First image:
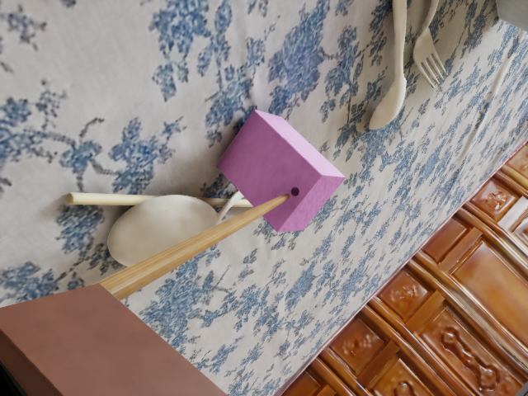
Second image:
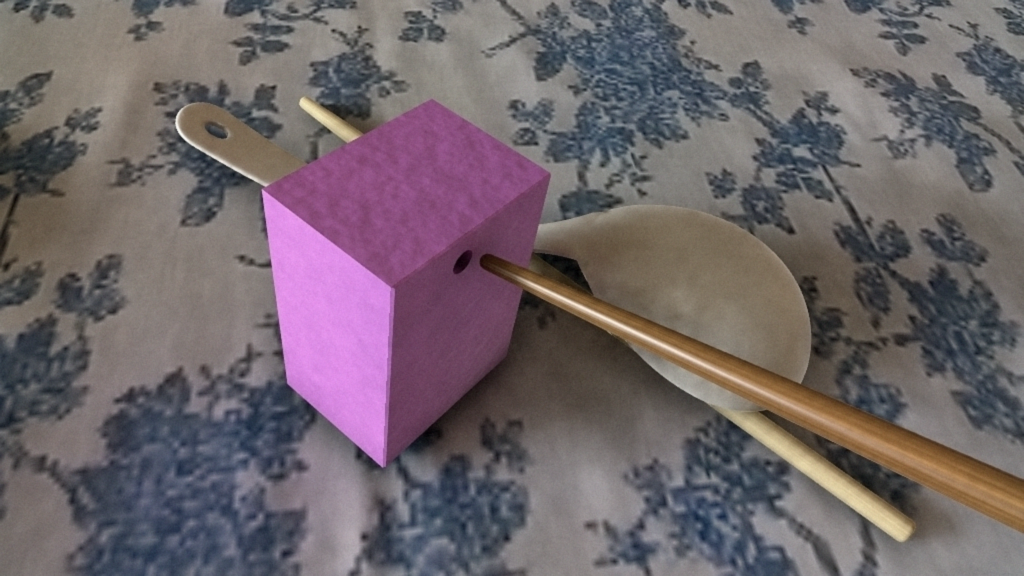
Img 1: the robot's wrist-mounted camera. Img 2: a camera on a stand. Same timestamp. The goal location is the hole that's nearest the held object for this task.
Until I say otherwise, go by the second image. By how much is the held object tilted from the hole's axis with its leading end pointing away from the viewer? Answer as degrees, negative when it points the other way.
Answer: 14
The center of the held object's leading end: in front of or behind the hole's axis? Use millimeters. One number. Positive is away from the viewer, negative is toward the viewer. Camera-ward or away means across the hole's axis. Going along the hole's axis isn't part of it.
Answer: 3.7
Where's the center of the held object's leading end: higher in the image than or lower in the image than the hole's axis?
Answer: Higher
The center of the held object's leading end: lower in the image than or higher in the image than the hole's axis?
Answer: Higher
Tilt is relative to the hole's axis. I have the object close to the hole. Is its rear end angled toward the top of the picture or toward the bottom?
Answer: Top
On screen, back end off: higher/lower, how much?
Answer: Higher, 8°
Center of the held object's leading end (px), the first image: (287, 195)
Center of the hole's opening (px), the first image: (295, 191)
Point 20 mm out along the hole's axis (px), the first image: (276, 191)
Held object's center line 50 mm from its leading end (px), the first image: (257, 211)
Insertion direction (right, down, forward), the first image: [0.54, 0.01, 0.84]
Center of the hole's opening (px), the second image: (462, 262)
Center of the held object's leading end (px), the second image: (483, 259)
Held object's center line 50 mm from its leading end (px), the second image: (737, 375)
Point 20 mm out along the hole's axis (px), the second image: (551, 325)
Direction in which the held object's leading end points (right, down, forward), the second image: [-0.76, -0.36, 0.55]
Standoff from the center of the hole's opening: 1.5 mm
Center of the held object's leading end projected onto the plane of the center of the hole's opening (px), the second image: (477, 255)
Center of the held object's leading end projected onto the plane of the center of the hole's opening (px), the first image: (289, 195)
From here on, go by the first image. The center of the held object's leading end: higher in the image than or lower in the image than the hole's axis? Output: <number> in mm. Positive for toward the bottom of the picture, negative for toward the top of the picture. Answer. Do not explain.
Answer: 2.4
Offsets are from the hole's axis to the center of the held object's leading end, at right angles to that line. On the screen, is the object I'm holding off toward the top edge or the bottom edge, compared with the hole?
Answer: bottom
